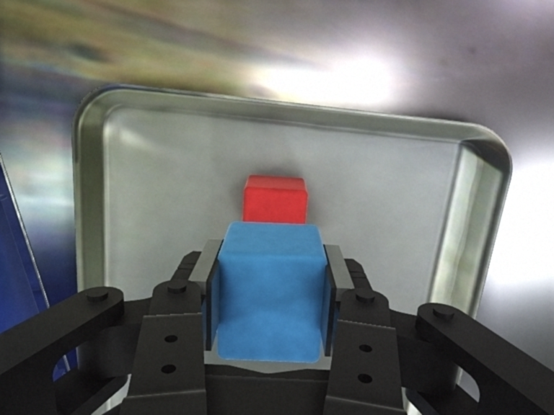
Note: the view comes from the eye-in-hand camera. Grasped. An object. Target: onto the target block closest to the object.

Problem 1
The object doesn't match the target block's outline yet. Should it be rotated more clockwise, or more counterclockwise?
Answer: It should be rotated more clockwise.
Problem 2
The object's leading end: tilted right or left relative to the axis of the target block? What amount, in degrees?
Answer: right, 0.3°
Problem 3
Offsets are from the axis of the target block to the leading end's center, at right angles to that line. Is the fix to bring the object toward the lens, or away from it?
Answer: Away from the lens, 7 mm.
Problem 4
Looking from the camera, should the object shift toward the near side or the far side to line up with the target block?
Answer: Far side
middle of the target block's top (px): [273, 223]
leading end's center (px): [272, 267]
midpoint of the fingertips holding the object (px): [272, 273]
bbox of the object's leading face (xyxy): [229, 220, 318, 311]
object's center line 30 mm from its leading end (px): [270, 304]
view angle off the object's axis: 24.1°
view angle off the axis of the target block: 18.6°
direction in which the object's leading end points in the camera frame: [0.01, -0.28, 0.96]
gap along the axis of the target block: 75 mm
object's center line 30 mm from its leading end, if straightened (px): [271, 304]
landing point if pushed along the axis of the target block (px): [274, 211]
